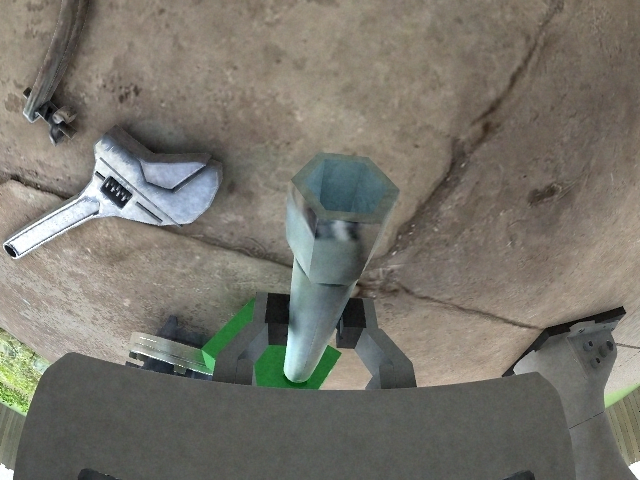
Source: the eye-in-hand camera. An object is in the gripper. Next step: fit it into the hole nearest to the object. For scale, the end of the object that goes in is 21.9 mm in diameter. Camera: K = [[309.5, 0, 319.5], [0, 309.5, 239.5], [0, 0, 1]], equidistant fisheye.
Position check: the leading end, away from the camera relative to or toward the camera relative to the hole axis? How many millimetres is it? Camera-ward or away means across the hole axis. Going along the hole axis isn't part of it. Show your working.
Leading end at (298, 369), hole at (296, 374)
Gap along the axis ≈ 14.3 mm
Pushed straight in, it lands at (295, 376)
Its miss has a component of 2.1 px toward the camera
Scale that way ≈ 1.13 px/mm
Offset = 2.1 / 1.13 = 1.9 mm
Final answer: Toward, 1.9 mm
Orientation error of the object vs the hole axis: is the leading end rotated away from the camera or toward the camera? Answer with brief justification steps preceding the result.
Leading end at (298, 369)
50 mm back along its center line: (302, 351)
If it were straight, that would be at (308, 337)
The difference has a component of 13.8 px toward the camera
At about 1.41 px/mm, that's 13.8 / 1.41 = 9.8 mm
Its tail end leans asin(9.8 / 50) = 11° that way, so its leading end points away from the camera
Final answer: Away
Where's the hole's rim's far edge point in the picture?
(300, 362)
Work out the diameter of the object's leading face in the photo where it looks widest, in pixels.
29 px
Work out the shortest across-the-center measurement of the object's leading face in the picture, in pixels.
27 px
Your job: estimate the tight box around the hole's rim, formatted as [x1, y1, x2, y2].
[282, 361, 311, 387]
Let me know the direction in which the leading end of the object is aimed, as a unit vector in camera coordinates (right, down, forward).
[-0.12, 0.59, 0.80]
